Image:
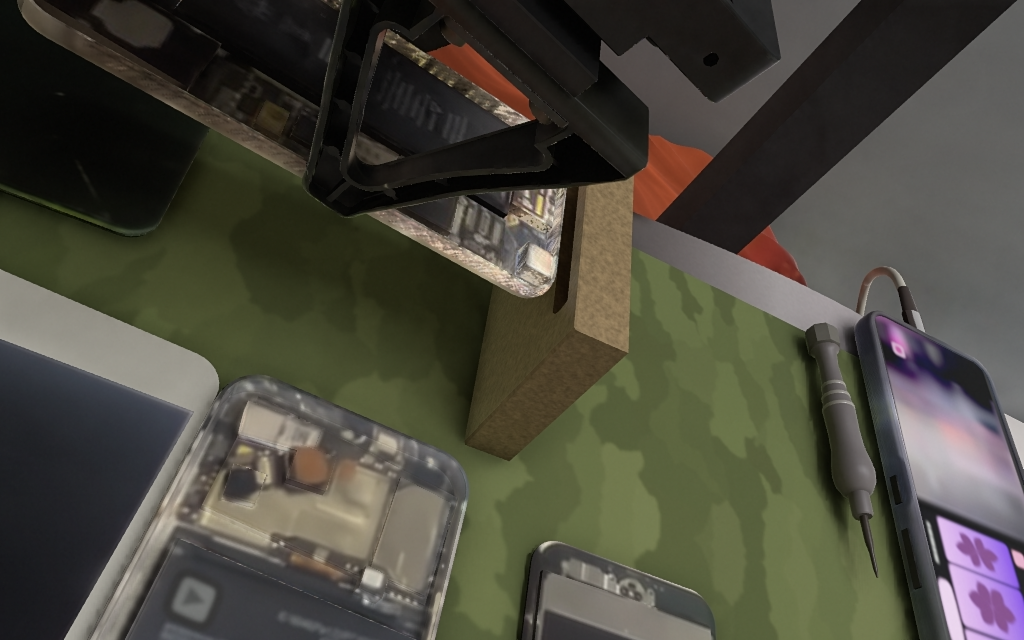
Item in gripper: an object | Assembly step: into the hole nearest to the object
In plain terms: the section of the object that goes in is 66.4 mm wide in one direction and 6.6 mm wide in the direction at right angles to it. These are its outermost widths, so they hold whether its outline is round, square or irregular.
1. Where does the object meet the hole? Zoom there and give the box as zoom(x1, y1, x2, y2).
zoom(0, 0, 610, 610)
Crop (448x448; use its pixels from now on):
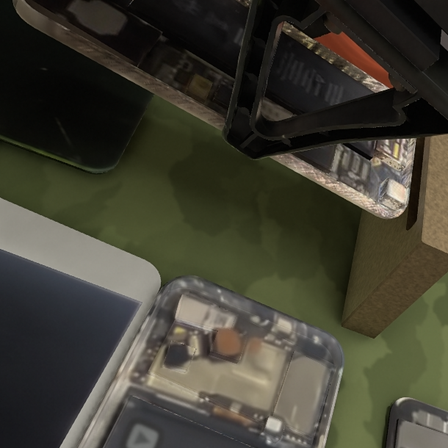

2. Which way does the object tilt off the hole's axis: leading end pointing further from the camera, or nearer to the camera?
Further

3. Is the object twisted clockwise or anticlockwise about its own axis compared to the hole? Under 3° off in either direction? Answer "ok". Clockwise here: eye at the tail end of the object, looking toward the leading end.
ok
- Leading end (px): [410, 164]
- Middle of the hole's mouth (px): [417, 164]
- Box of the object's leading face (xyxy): [399, 115, 420, 220]
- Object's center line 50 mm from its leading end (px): [300, 97]
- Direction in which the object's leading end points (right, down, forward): [0.82, 0.44, 0.36]
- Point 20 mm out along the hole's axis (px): [373, 142]
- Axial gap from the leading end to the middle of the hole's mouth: 2.4 mm
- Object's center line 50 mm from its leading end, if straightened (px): [294, 108]
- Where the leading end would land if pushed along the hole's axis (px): [415, 166]
